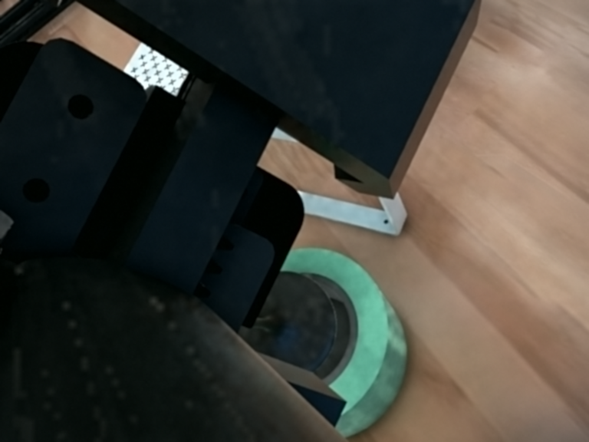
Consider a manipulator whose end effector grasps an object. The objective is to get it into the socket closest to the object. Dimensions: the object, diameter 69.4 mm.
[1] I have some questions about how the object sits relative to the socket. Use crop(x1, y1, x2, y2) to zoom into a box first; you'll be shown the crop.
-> crop(170, 220, 370, 420)
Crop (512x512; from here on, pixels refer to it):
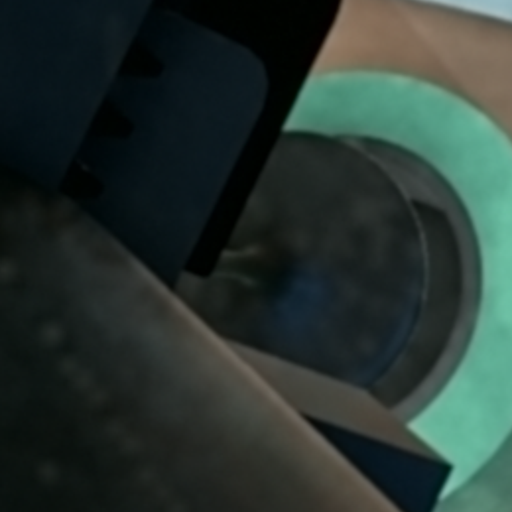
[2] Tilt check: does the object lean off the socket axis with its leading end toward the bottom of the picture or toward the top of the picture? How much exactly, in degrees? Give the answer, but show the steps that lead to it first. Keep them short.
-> Leading end at (291, 269)
30 mm back along its center line: (253, 266)
If it were straight, that would be at (241, 233)
The difference has a component of 32.7 px toward the bottom of the picture
At about 4.2 px/mm, that's 32.7 / 4.2 = 7.8 mm
Its tail end leans asin(7.8 / 30) = 15° that way, so its leading end points toward the top of the picture
Answer: up, 15°
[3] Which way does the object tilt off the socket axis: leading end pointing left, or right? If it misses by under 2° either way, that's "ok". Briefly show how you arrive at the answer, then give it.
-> Leading end at (291, 269)
30 mm back along its center line: (253, 266)
If it were straight, that would be at (241, 233)
The difference has a component of 10.7 px right
At about 4.0 px/mm, that's 10.7 / 4.0 = 2.7 mm
Its tail end leans asin(2.7 / 30) = 5° that way, so its leading end points left
Answer: left
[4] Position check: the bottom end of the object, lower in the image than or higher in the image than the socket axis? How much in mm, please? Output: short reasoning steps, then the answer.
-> Leading end at (291, 269), socket at (325, 286)
Gap along the axis ≈ 12.9 mm
Pushed straight in, it lands at (310, 283)
Its miss has a component of 4.4 px toward the top of the picture
Scale that way ≈ 3.82 px/mm
Offset = 4.4 / 3.82 = 1.2 mm
Answer: higher, 1.2 mm
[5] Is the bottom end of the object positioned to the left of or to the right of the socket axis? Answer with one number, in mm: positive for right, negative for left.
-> -4.1
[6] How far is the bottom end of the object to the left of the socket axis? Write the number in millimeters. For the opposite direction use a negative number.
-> 4.1
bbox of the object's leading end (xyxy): [162, 132, 427, 414]
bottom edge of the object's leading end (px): (301, 414)
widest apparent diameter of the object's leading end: 283 px
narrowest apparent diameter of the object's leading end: 264 px
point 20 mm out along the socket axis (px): (295, 264)
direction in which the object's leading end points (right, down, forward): [0.27, 0.21, 0.94]
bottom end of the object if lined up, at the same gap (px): (306, 272)
